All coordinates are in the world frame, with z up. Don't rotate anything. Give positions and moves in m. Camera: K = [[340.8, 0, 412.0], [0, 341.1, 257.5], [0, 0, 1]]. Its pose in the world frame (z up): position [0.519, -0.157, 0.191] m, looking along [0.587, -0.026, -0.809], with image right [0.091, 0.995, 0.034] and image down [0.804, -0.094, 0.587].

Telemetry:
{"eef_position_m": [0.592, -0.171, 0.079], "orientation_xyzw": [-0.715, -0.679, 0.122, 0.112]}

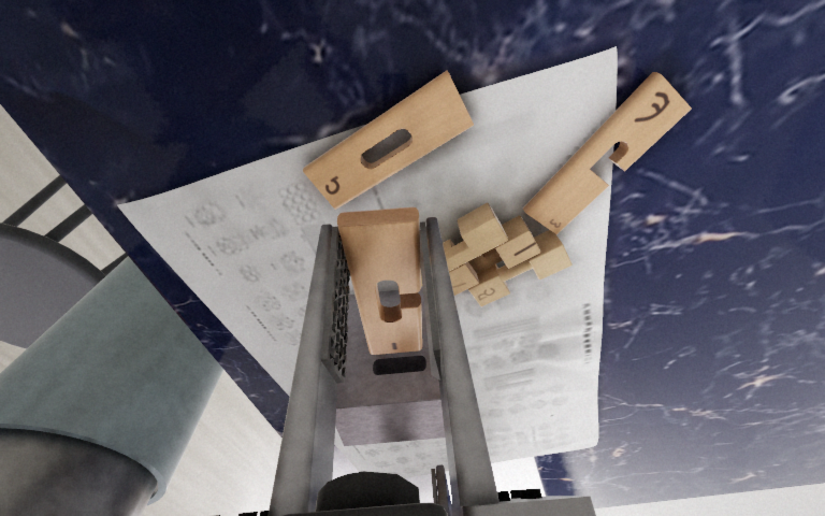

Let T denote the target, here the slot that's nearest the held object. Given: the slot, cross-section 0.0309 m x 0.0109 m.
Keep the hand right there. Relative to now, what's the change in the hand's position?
[0.000, 0.000, 0.000]

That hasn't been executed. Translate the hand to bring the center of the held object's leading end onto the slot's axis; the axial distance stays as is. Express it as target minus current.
[0.000, 0.000, 0.000]
